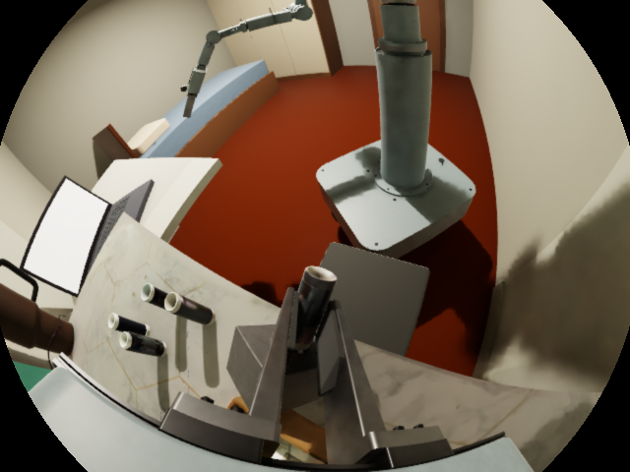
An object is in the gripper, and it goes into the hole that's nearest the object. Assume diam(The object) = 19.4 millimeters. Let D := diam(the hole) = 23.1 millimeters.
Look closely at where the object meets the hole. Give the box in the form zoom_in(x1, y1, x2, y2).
zoom_in(220, 240, 370, 390)
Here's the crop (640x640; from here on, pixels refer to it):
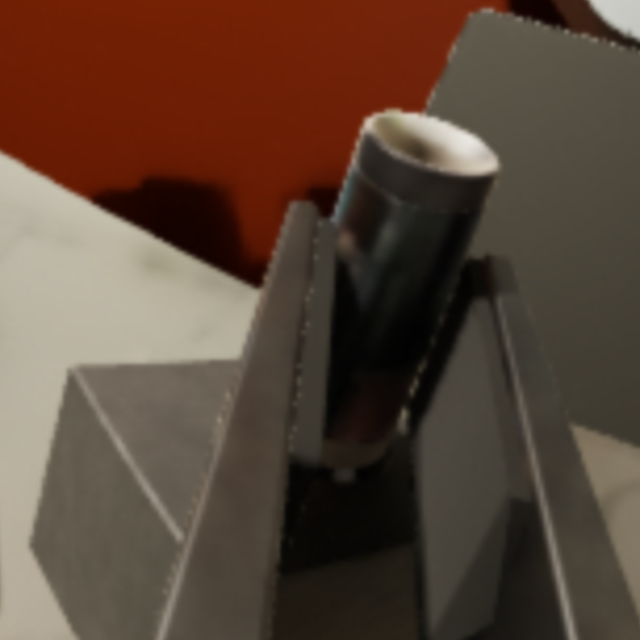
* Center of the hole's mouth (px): x=322, y=435
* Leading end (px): x=328, y=428
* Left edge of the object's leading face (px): x=270, y=406
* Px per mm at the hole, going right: 6.4
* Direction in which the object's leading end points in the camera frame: [-0.31, 0.93, 0.21]
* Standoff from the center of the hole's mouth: 2 mm
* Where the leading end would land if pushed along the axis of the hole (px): x=324, y=437
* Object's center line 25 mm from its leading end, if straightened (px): x=379, y=296

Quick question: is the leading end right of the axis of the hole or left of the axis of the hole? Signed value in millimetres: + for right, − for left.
0

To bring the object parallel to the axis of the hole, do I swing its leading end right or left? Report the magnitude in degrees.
1 degree left

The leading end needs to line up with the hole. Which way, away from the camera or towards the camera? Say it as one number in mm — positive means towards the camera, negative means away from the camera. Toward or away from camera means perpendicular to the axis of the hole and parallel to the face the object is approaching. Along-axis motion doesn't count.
0

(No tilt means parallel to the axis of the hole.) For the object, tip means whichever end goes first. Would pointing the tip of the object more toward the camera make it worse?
No

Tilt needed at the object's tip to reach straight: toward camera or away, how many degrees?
Toward, 5°
